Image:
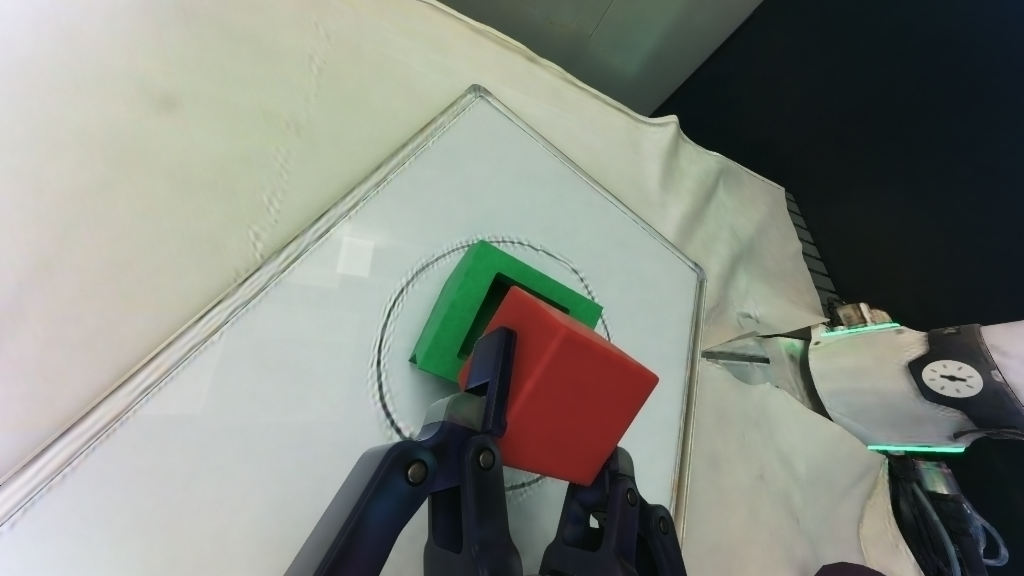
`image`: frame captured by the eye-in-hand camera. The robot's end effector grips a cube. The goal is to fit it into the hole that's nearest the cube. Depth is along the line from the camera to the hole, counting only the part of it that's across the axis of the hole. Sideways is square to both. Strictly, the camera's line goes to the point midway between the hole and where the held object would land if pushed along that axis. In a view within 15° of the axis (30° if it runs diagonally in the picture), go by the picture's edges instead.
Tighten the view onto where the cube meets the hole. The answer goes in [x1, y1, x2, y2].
[350, 190, 580, 420]
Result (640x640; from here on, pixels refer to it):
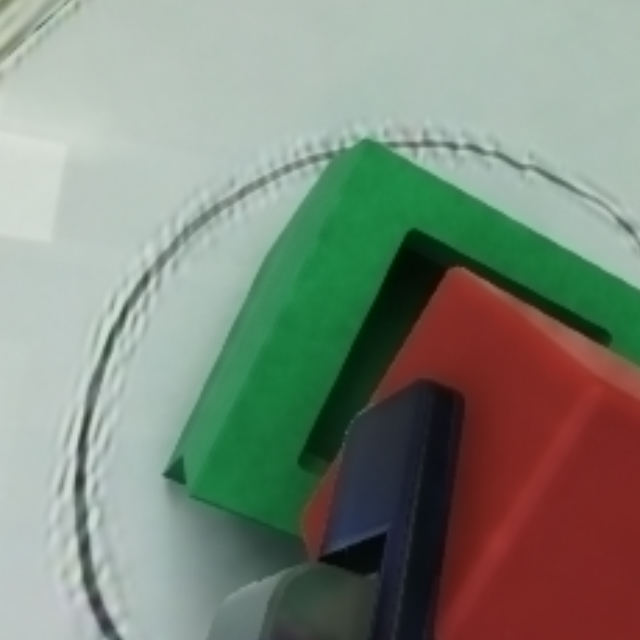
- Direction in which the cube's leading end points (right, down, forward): [-0.32, -0.27, 0.91]
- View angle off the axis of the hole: 21.2°
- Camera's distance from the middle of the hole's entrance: 17.7 cm
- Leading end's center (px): (489, 446)
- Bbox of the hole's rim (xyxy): [294, 225, 614, 559]

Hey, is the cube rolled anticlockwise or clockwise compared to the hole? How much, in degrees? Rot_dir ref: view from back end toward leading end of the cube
1.0° clockwise
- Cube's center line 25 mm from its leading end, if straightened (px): (550, 478)
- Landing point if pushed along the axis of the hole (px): (444, 421)

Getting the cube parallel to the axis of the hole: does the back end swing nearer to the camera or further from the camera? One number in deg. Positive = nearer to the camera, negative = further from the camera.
7.9

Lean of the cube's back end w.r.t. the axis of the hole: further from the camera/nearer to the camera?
Further

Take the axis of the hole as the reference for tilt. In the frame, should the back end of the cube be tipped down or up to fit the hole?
up
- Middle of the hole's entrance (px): (464, 396)

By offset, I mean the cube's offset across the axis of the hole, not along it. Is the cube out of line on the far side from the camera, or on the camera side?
On the camera side, 1.7 mm.

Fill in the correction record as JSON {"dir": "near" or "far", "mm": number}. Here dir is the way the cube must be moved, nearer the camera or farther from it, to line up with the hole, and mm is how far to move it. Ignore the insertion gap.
{"dir": "far", "mm": 1.7}
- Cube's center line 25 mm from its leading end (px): (550, 522)
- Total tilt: 15.8°
